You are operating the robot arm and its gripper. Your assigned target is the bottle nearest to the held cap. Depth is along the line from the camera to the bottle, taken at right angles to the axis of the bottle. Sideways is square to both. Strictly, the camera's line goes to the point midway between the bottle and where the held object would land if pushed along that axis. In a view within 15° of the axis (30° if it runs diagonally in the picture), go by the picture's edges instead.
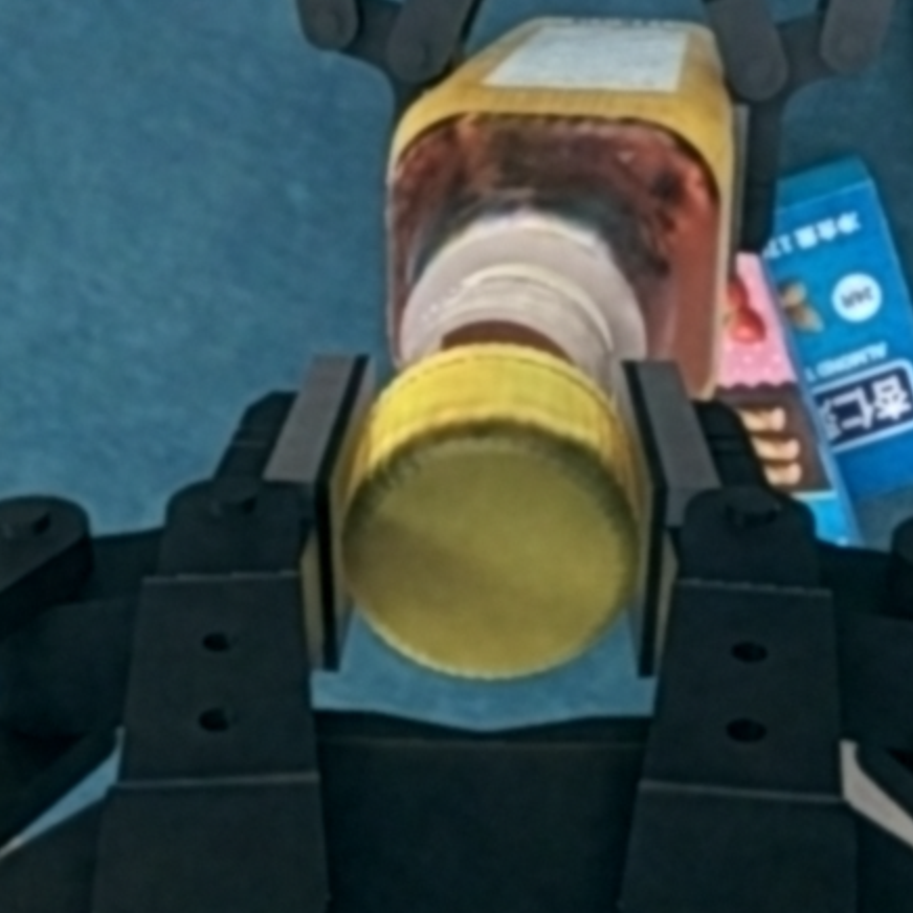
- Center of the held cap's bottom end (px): (493, 464)
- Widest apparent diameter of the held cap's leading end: 271 px
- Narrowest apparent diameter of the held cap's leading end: 235 px
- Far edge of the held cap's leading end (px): (449, 569)
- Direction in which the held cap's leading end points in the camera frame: [0.01, -0.34, 0.94]
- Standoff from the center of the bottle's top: 12.8 mm
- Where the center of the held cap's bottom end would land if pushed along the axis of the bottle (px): (510, 421)

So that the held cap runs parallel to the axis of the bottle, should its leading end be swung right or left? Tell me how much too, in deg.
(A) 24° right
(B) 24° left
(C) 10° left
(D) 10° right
D

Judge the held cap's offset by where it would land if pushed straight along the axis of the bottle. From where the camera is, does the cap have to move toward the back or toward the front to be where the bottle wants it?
front

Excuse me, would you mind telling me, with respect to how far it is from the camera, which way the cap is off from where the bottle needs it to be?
Too far from the camera

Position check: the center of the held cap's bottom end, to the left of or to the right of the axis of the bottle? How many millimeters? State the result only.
Right, 2.2 mm
